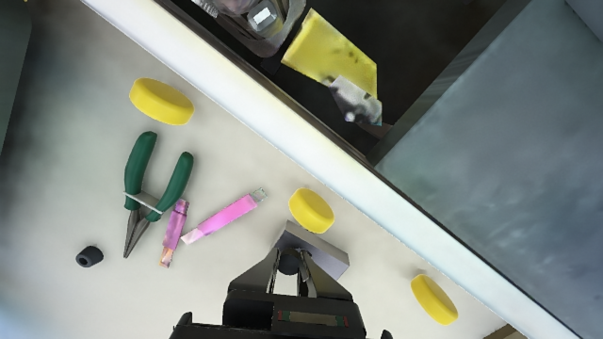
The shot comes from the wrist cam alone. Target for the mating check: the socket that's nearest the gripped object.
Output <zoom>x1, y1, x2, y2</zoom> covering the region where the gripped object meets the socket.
<zoom>240, 220, 340, 320</zoom>
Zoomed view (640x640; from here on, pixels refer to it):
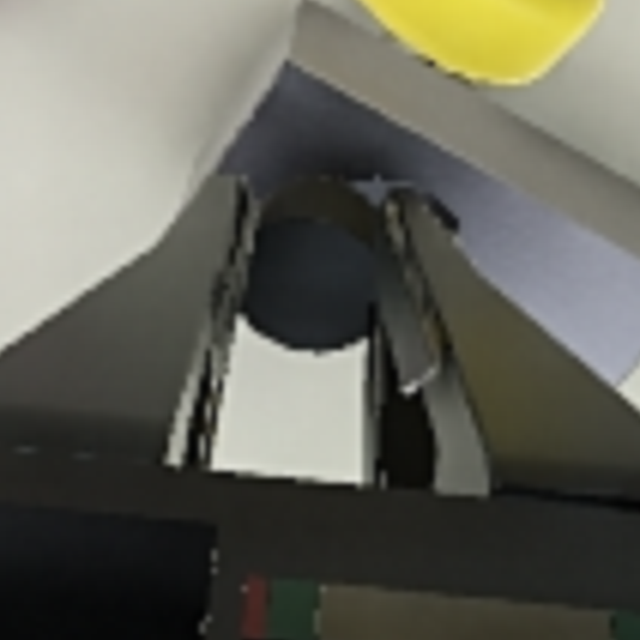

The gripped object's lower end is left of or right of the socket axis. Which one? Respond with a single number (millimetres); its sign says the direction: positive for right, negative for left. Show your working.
Leading end at (321,226), socket at (386,240)
Gap along the axis ≈ 2.8 mm
Pushed straight in, it lands at (324,213)
Its miss has a component of 66.2 px left
Scale that way ≈ 6.87 px/mm
Offset = 66.2 / 6.87 = 9.6 mm
Final answer: -9.6

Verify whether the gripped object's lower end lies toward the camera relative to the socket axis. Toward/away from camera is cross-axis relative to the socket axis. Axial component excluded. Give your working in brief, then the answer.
Leading end at (321,226), socket at (386,240)
Gap along the axis ≈ 2.8 mm
Pushed straight in, it lands at (324,213)
Its miss has a component of 15.9 px toward the camera
Scale that way ≈ 5.62 px/mm
Offset = 15.9 / 5.62 = 2.8 mm
Final answer: yes

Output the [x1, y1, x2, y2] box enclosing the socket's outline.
[312, 179, 461, 300]

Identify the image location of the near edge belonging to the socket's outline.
(397,178)

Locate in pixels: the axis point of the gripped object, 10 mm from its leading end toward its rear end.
(310,277)

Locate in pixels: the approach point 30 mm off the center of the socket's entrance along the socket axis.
(364,410)

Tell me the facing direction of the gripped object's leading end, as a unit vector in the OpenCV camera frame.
[0.10, -0.30, 0.95]

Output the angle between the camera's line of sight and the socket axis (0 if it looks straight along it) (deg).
41°

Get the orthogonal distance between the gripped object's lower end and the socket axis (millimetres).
10.1 mm
